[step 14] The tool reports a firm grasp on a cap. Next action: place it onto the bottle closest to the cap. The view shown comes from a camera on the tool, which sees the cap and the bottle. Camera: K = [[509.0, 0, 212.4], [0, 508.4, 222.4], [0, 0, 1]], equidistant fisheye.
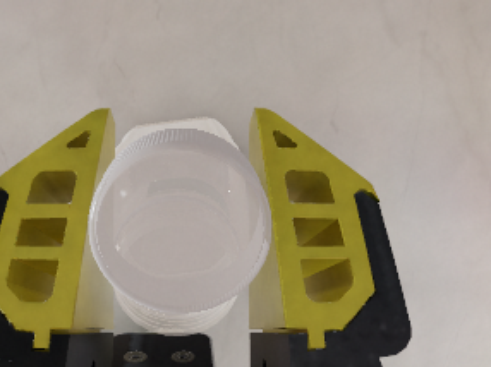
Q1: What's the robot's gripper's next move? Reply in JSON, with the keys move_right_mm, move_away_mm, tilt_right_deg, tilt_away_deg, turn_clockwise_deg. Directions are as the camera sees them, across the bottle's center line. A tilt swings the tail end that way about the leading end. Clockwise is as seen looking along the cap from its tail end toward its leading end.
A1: {"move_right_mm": -1.0, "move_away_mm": 24.0, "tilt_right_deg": 1, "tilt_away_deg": -2, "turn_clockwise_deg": 0}
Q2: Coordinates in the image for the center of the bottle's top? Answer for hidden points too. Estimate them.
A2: (176, 281)
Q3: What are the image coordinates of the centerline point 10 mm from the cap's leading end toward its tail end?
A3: (180, 225)
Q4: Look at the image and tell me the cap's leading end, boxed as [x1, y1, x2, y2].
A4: [97, 127, 263, 285]
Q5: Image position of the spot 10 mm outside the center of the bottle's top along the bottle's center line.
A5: (176, 297)
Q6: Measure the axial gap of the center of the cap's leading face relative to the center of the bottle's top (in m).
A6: 0.012
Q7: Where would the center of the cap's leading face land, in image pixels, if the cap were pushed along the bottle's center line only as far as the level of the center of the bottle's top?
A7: (180, 197)
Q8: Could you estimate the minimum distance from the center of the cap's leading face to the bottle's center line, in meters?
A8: 0.024
